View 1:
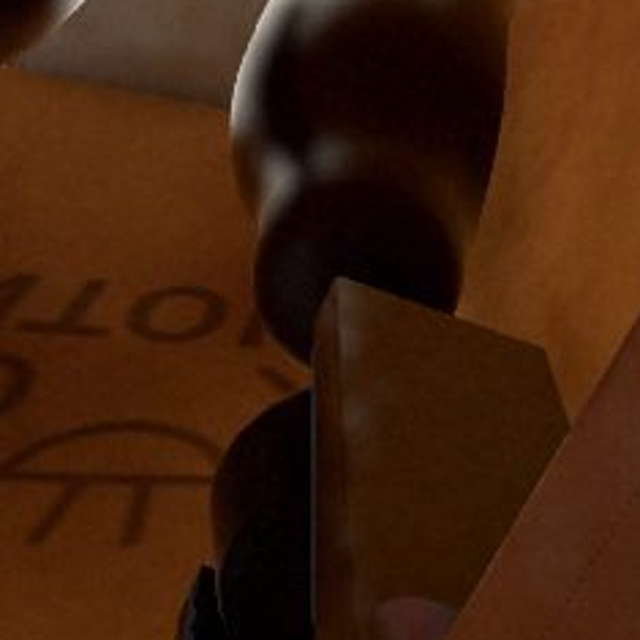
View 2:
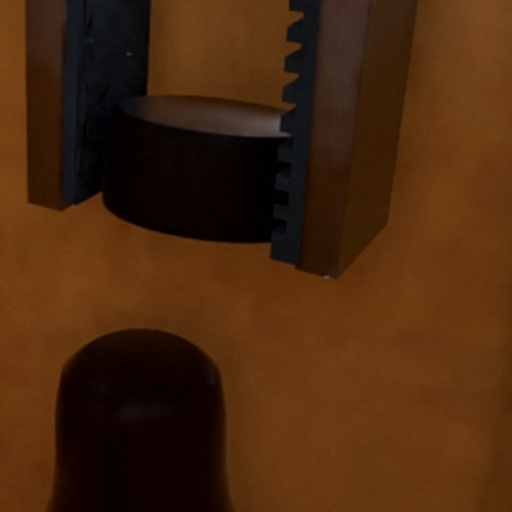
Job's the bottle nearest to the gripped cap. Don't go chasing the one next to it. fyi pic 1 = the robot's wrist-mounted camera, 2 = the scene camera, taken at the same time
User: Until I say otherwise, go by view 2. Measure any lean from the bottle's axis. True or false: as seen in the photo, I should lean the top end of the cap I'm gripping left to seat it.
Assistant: True

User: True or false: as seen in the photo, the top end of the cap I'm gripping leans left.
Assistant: False

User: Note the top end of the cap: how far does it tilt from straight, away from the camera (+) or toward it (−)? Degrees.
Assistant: 12°

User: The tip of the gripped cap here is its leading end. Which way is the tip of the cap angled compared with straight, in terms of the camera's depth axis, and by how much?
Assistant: Toward the camera, 12°

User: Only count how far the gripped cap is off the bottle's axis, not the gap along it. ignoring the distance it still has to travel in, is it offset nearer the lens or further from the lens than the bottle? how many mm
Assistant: further from the lens, 1.1 mm

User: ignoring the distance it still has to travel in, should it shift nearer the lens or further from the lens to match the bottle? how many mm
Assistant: nearer the lens, 1.1 mm

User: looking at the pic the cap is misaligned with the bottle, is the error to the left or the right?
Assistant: to the right
